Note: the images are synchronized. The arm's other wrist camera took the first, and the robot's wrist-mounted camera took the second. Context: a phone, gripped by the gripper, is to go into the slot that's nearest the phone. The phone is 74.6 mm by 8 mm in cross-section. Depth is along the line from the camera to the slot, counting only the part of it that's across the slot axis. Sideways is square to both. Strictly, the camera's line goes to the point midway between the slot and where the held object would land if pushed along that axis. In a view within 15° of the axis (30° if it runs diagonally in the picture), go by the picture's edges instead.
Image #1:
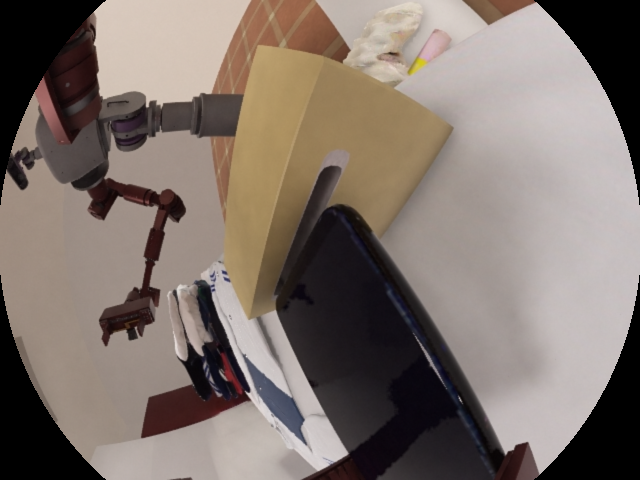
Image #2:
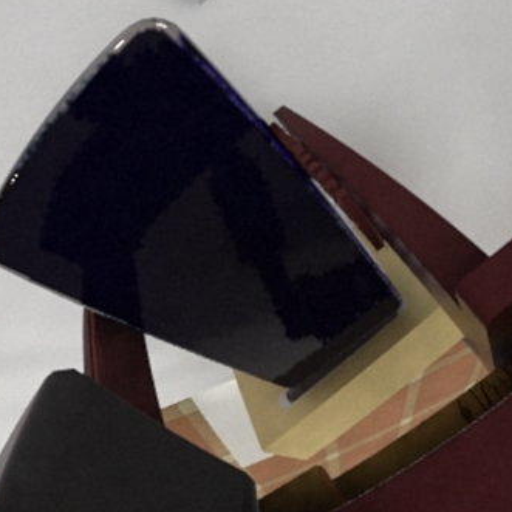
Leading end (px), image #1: (299, 262)
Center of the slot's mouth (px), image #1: (298, 248)
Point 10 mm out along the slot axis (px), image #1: (311, 267)
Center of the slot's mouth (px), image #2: (339, 355)
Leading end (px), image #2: (345, 345)
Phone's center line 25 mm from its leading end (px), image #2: (321, 329)
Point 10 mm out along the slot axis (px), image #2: (329, 349)
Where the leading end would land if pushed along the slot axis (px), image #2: (348, 347)
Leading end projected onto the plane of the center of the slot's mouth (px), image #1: (295, 257)
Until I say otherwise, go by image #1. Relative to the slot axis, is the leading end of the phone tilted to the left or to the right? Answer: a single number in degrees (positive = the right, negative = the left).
6
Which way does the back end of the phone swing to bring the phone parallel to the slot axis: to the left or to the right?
Right
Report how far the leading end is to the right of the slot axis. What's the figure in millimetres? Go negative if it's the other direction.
-3.2
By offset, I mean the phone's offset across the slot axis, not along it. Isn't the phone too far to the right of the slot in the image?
No
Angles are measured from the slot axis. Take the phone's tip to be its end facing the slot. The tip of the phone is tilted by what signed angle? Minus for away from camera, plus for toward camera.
-2°
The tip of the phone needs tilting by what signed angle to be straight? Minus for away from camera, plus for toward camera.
+2°
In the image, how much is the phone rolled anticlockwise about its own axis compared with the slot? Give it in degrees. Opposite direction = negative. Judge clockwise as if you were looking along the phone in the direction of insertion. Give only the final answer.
-2
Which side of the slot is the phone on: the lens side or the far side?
the far side
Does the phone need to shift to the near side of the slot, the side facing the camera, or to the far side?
near
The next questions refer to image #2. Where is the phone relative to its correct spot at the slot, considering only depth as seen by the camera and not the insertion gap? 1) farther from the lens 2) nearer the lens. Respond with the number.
2
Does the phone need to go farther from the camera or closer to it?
Farther from the camera, by 1.8 mm.
